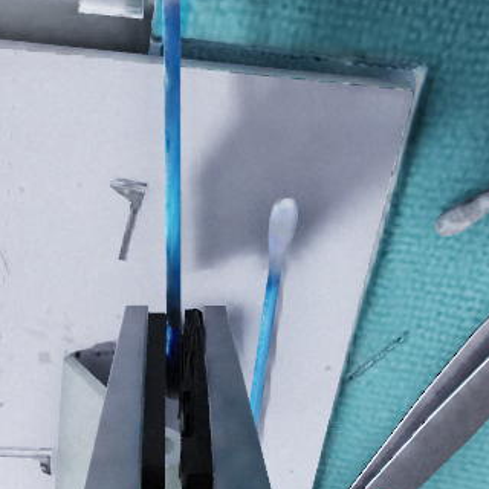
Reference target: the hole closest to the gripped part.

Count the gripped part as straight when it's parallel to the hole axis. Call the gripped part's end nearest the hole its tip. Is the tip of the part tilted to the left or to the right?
The tip is tilted to the right.
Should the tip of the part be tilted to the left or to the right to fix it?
The tip should be tilted to the left.
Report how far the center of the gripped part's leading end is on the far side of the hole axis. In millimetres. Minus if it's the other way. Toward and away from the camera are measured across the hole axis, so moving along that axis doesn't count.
-1
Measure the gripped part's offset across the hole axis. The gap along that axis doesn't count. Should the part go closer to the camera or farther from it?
Farther
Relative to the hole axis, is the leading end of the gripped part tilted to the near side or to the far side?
Near side
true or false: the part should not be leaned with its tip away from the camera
false
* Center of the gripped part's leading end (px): (174, 398)
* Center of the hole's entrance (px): (157, 444)
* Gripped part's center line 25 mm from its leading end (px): (174, 266)
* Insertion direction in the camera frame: [-0.07, 0.86, 0.51]
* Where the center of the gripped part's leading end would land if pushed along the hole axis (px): (167, 450)
